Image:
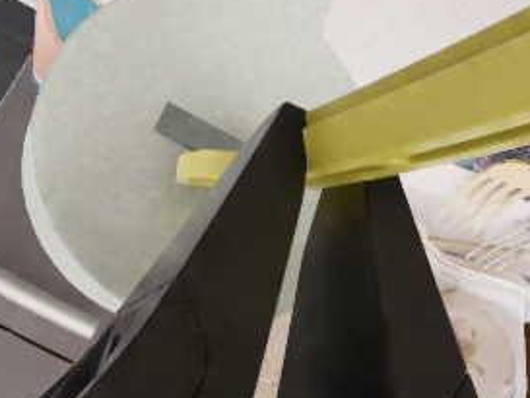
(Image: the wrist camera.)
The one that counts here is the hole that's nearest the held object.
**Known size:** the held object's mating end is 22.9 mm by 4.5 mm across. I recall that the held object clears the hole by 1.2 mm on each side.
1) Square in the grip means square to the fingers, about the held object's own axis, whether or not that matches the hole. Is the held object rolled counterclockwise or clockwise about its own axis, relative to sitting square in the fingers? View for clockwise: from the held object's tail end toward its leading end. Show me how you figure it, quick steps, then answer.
Across its leading end, its midline runs from (225, 190) to (228, 168)
Square in the fingers, that would run from (223, 189) to (231, 168)
So it's rolled about 14° counterclockwise
=> Counterclockwise
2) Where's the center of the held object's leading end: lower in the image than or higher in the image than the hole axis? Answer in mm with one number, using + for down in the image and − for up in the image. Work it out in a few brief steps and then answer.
Leading end at (227, 179), hole at (216, 145)
Gap along the axis ≈ 2.2 mm
Pushed straight in, it lands at (223, 181)
Its miss has a component of 34.6 px down in the image
Scale that way ≈ 4.86 px/mm
Offset = 34.6 / 4.86 = 7.1 mm
=> 7.1
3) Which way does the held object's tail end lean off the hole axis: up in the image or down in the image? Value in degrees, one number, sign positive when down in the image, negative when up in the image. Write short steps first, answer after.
Leading end at (227, 179)
50 mm back along its center line: (330, 149)
If it were straight, that would be at (344, 111)
The difference has a component of 39.4 px down in the image
At about 7.11 px/mm, that's 39.4 / 7.11 = 5.5 mm
Its tail end leans asin(5.5 / 50) = 6° that way, so its leading end points up in the image
=> 6
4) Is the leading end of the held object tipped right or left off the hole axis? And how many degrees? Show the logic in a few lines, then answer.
Leading end at (227, 179)
50 mm back along its center line: (330, 149)
If it were straight, that would be at (344, 111)
The difference has a component of 13.3 px left
At about 6.76 px/mm, that's 13.3 / 6.76 = 2.0 mm
Its tail end leans asin(2.0 / 50) = 2° that way, so its leading end points right
=> Right, 2°
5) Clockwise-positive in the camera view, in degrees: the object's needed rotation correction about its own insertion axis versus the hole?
18°
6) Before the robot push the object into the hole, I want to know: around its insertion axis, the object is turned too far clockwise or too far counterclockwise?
Too far counterclockwise
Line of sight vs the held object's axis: 16°
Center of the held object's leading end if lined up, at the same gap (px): (220, 143)
